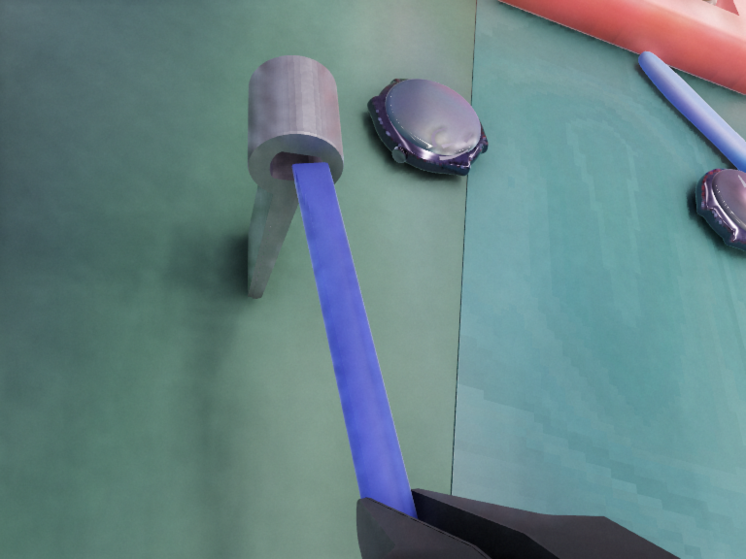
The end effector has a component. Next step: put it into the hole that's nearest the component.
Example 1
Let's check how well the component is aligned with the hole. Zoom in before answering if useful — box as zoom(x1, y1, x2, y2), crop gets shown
zoom(230, 90, 390, 250)
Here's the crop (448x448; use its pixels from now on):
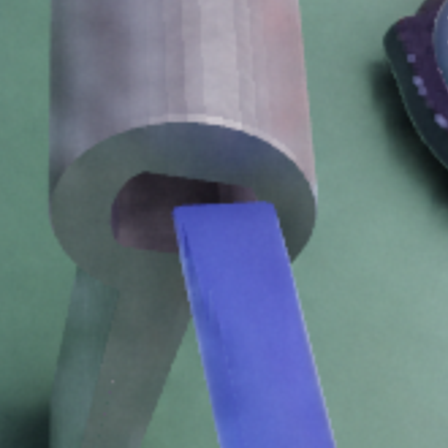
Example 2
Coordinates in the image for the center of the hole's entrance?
[184, 217]
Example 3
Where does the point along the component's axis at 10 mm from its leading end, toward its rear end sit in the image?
[244, 301]
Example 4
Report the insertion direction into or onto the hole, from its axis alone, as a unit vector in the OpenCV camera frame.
[-0.10, -0.85, 0.52]
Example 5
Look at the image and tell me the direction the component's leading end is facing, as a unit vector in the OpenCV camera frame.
[-0.22, -0.83, 0.51]
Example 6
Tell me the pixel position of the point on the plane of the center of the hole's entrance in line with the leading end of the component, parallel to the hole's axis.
[220, 179]
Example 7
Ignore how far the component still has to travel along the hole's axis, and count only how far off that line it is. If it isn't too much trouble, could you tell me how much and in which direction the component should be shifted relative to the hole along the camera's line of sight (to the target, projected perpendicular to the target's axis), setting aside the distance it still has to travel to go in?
4.4 mm away from the camera
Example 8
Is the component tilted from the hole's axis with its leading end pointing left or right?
Left
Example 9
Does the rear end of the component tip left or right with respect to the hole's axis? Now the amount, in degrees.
7° right
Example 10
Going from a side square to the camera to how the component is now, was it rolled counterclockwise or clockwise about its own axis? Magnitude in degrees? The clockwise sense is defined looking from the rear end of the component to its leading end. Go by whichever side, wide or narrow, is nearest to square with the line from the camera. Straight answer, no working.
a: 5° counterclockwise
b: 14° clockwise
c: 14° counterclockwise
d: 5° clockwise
b
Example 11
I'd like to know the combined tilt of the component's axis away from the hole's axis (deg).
7
